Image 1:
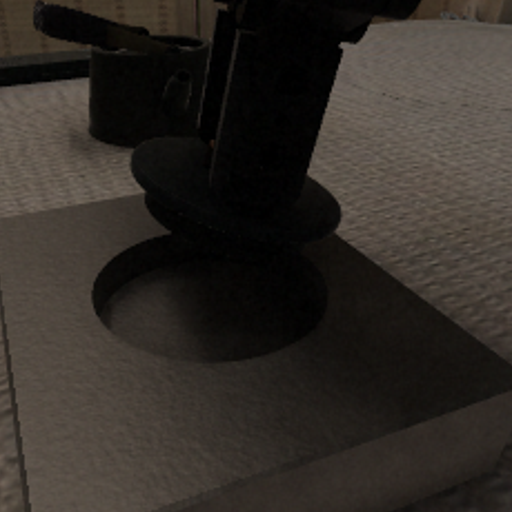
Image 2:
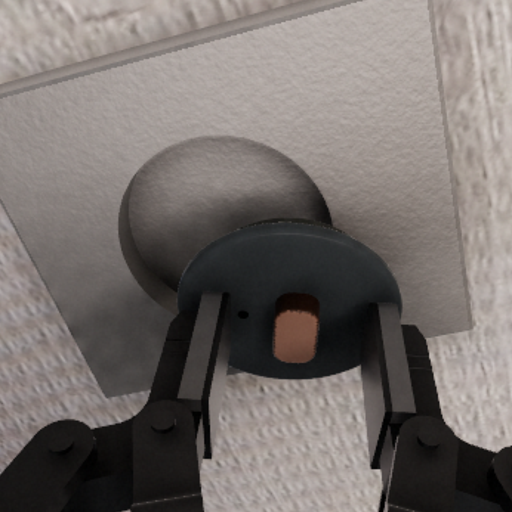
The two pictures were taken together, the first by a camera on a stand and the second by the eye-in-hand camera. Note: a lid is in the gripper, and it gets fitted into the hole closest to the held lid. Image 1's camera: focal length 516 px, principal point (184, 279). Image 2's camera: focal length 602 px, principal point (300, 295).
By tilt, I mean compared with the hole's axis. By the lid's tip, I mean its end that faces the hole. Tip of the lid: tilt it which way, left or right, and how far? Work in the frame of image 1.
15.7° to the right

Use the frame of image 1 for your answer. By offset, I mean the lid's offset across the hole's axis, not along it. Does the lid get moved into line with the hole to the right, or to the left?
left

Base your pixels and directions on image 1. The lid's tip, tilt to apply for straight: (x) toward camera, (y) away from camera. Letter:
y

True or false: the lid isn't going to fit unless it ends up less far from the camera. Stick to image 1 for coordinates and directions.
True
